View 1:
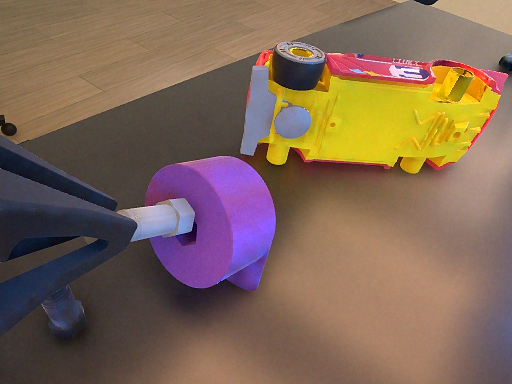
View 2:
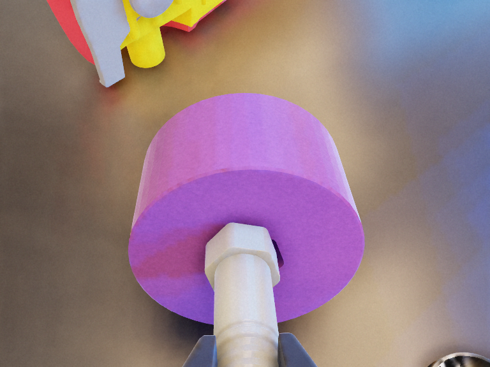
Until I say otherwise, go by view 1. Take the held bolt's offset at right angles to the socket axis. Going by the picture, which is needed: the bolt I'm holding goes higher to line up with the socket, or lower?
lower

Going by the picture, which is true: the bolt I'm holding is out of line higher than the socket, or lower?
higher

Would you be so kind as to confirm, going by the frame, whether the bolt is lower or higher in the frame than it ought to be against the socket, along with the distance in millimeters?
Higher, 6.4 mm

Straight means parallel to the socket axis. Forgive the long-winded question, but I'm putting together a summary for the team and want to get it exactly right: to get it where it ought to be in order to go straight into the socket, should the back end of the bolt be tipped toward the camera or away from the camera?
Away

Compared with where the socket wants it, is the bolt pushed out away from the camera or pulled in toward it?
Pulled in

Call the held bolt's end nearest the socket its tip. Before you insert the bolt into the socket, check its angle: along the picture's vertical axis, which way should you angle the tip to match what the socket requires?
Up
